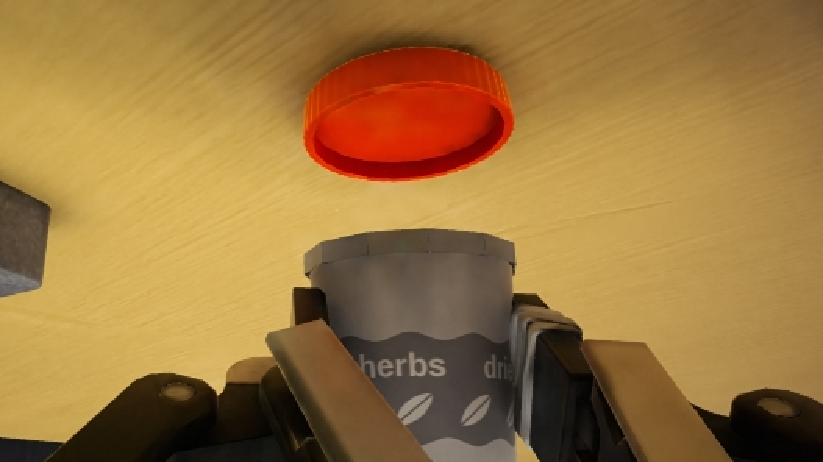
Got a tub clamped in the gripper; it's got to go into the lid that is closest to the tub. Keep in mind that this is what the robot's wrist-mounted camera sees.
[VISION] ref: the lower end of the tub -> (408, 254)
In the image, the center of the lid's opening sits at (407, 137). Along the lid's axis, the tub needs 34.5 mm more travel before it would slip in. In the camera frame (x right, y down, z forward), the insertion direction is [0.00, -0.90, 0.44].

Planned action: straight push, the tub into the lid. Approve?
No. Tilt the tub's tail end 7° toward the viewer, pivoting on its leading end. Shift the tub 2.3 mm to the right and 10.6 mm away from the viewer. Then push it straight in.
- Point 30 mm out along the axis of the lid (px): (418, 251)
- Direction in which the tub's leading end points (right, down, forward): [0.01, -0.95, 0.33]
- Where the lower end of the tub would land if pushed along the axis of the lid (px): (395, 117)
